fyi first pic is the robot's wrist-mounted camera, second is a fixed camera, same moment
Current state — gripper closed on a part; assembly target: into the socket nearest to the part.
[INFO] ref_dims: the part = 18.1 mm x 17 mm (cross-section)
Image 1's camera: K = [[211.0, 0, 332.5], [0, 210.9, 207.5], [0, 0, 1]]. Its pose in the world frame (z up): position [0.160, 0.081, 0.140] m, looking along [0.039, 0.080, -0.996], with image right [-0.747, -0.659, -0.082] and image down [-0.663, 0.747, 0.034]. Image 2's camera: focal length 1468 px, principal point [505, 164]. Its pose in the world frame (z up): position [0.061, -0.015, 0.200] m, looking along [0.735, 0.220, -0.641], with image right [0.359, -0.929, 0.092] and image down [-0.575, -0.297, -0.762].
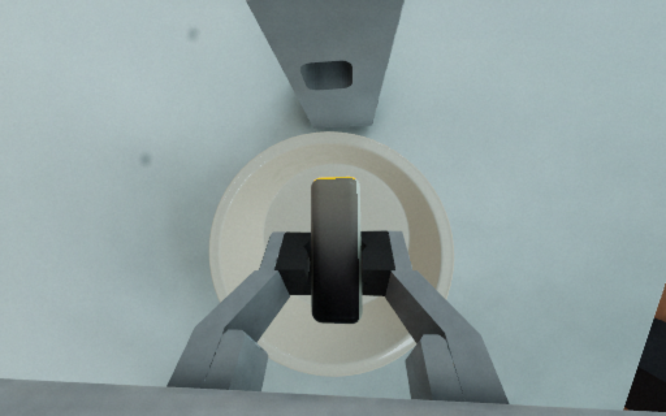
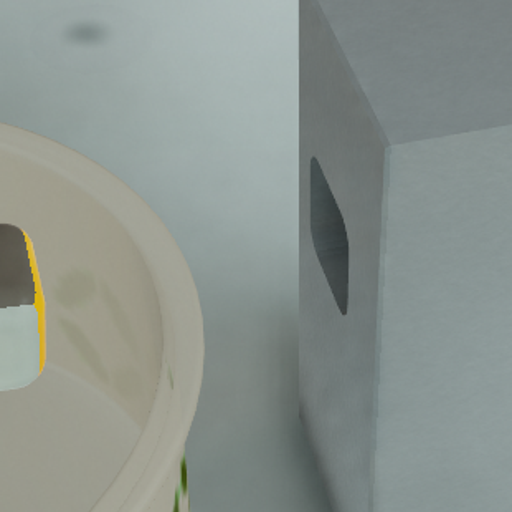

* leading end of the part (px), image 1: [335, 179]
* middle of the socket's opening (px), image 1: [327, 77]
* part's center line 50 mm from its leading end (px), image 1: [337, 311]
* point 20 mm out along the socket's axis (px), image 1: [328, 129]
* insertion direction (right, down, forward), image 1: [-0.02, -1.00, -0.03]
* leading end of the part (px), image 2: [39, 301]
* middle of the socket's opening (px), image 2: [328, 235]
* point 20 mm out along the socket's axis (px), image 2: [187, 262]
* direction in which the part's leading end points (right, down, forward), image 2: [0.91, -0.09, 0.40]
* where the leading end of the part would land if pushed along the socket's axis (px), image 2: [333, 243]
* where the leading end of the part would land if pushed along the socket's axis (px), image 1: [334, 75]

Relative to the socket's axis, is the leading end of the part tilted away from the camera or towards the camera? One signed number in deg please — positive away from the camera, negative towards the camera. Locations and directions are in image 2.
+4

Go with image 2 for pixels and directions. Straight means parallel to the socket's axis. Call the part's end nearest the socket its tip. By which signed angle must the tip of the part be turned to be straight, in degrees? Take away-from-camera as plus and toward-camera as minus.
-4°

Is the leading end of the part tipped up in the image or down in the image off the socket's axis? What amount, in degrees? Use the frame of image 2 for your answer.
down, 4°

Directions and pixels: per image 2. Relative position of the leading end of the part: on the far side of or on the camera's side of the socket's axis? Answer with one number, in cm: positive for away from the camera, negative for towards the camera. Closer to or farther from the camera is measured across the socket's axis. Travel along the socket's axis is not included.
-0.23

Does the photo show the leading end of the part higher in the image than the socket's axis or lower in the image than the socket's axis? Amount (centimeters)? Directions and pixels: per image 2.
lower, 0.13 cm

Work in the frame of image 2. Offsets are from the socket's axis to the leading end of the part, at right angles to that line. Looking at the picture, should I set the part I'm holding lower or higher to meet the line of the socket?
higher

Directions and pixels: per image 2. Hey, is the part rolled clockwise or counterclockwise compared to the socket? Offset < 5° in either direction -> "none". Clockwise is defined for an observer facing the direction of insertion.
none

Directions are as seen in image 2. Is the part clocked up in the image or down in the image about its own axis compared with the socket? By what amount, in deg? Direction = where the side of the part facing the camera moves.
0°

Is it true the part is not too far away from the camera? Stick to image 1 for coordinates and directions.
Yes
